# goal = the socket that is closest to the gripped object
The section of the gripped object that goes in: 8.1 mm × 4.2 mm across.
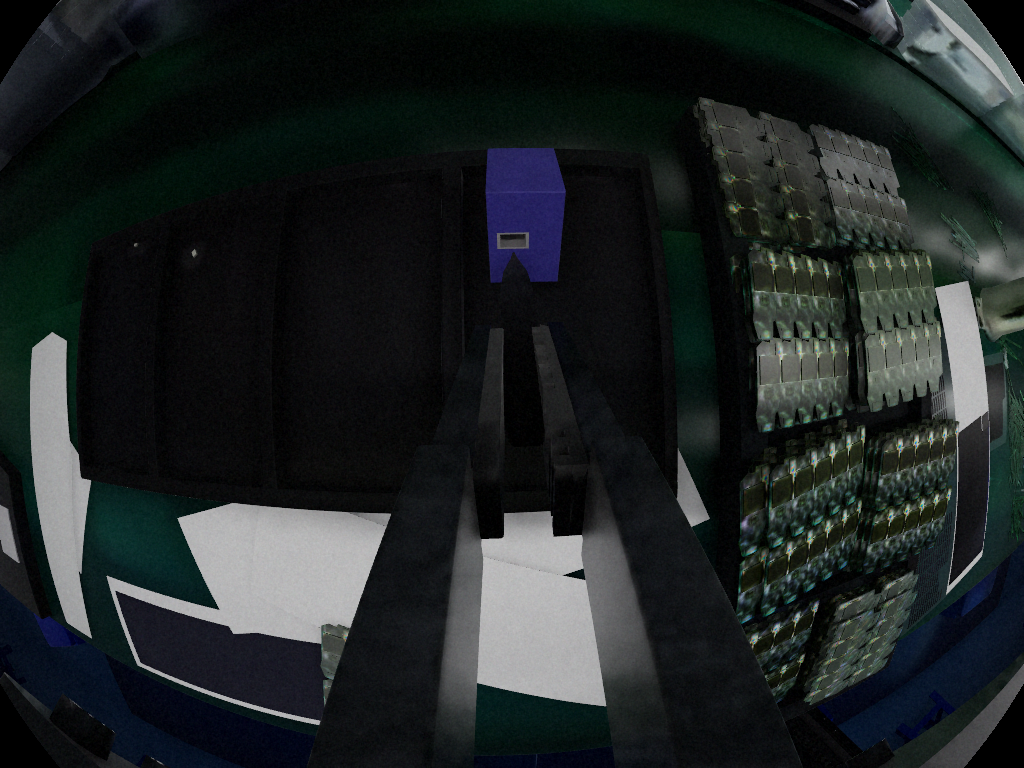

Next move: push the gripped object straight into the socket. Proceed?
No. Tilt the gripped object's tail end 24 degrees farther from the camera, pivoting on its leading end. Move the gripped object 3 mm closer to the camera. Then slide it straight in.
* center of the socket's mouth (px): (513,240)
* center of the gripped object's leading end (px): (513,253)
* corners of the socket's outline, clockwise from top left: (500,234), (525,234), (525,246), (500,247)
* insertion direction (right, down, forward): [-0.03, -0.83, 0.56]
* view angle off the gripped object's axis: 14 degrees
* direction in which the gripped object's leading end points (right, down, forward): [0.00, -0.53, 0.85]
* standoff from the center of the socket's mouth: 6 mm
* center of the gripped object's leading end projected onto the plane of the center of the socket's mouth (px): (513,245)
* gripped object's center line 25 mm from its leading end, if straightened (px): (515,294)
